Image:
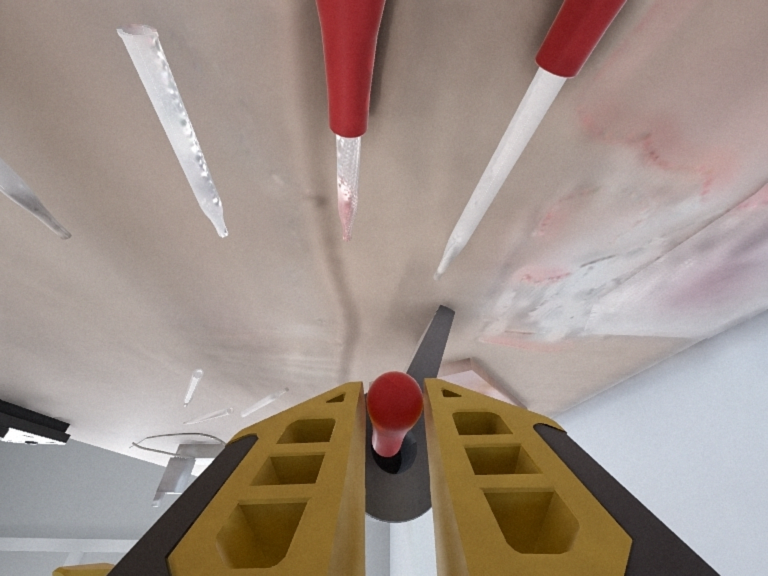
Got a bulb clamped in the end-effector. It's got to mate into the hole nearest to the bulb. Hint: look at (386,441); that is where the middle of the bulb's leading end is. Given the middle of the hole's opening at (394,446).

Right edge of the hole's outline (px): (417,447)
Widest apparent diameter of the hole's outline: 53 px
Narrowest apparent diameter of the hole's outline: 46 px
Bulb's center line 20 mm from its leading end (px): (391,419)
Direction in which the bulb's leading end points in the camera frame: [-0.06, 0.71, 0.70]
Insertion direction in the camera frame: [-0.19, 0.61, 0.77]
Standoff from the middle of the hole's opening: 5.0 mm
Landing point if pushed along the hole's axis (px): (384,443)
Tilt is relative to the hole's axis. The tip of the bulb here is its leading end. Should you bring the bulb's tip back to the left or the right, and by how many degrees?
The left, 7°
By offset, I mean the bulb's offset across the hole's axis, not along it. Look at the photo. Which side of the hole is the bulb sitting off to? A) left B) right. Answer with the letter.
A
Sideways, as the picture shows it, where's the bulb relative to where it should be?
Too far left
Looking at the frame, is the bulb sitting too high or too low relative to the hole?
Too high
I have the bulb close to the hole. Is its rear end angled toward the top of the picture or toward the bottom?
Top
